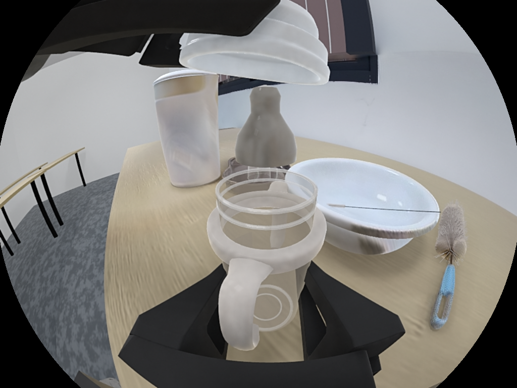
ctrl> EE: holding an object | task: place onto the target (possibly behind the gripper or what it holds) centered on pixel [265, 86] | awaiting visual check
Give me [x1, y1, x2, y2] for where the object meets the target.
[130, 0, 360, 230]
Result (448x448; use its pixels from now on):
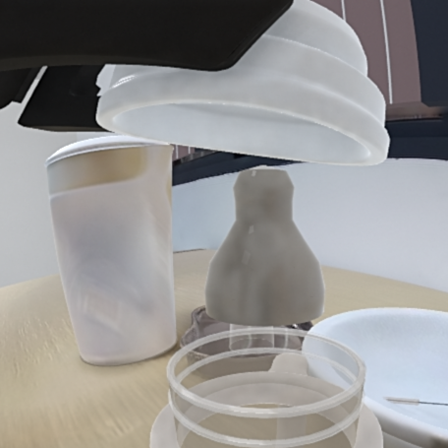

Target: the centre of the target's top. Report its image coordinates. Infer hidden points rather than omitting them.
(263, 168)

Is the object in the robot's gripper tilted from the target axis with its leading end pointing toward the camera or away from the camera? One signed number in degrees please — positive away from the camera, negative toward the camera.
3

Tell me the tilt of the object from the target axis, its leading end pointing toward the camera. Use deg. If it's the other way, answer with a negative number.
-3

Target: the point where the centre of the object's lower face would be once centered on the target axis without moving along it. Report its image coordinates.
(262, 143)

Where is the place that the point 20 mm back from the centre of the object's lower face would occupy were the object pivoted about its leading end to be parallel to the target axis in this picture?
(239, 45)

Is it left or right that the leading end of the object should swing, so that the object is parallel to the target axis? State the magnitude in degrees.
Right, 10 deg

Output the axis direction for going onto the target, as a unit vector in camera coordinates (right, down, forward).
[0.02, 0.89, 0.45]

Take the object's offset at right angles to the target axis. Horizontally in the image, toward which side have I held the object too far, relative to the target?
The left.

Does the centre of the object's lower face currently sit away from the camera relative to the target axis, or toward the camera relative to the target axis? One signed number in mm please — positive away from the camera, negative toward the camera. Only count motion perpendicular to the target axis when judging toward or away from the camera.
-5.7

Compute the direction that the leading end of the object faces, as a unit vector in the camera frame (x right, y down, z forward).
[-0.15, 0.86, 0.48]

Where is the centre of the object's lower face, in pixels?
(241, 137)

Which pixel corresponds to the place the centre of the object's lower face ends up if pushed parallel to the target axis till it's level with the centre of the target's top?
(242, 165)
